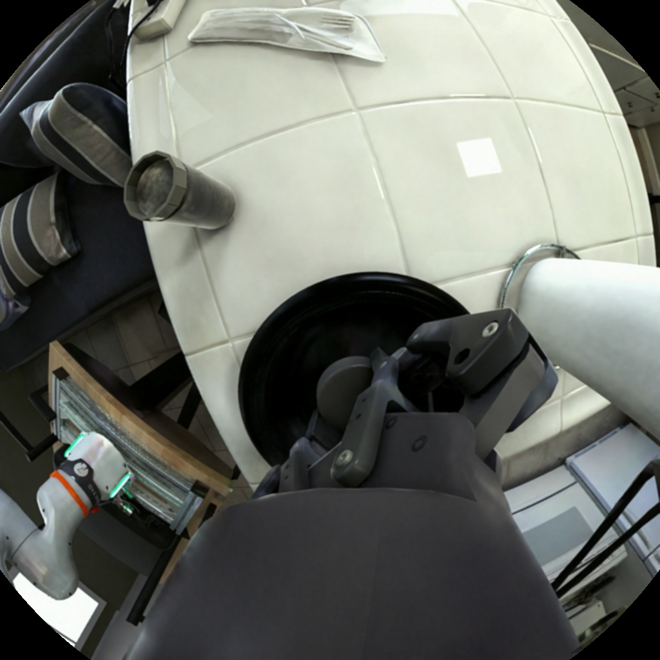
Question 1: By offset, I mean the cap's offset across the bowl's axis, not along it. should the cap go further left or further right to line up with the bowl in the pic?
further right
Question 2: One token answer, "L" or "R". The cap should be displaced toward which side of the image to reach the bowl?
R
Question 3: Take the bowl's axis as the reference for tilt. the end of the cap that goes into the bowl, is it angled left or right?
left
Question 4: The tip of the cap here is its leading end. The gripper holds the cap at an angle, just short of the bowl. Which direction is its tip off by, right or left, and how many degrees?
Left, 6 degrees
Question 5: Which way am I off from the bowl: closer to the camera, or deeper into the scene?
Closer to the camera.
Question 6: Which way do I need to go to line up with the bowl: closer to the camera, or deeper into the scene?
Deeper into the scene.
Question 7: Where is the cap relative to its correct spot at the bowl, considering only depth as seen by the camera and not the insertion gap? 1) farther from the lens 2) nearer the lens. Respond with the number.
2
